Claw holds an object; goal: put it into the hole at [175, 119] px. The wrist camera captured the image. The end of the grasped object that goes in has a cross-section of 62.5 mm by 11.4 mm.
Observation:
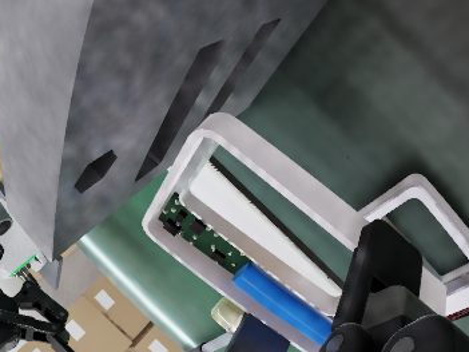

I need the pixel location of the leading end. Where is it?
[170, 175]

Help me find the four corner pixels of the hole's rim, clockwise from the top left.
[200, 48], [234, 34], [160, 163], [132, 184]

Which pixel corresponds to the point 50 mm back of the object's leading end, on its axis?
[289, 263]

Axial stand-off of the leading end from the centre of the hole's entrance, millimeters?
11.9 mm

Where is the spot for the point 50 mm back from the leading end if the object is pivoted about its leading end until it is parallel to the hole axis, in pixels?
[280, 278]

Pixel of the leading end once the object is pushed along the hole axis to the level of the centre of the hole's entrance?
[145, 150]

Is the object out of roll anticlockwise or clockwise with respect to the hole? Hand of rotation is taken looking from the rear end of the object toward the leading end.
Clockwise

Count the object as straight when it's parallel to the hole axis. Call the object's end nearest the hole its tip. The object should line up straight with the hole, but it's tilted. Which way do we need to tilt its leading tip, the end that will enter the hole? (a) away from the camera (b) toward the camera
a

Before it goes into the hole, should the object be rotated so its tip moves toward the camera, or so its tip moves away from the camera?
It should be rotated so its tip moves away from the camera.

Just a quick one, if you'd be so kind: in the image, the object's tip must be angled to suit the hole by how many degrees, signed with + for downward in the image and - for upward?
-6°

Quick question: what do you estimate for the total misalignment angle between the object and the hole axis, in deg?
7°
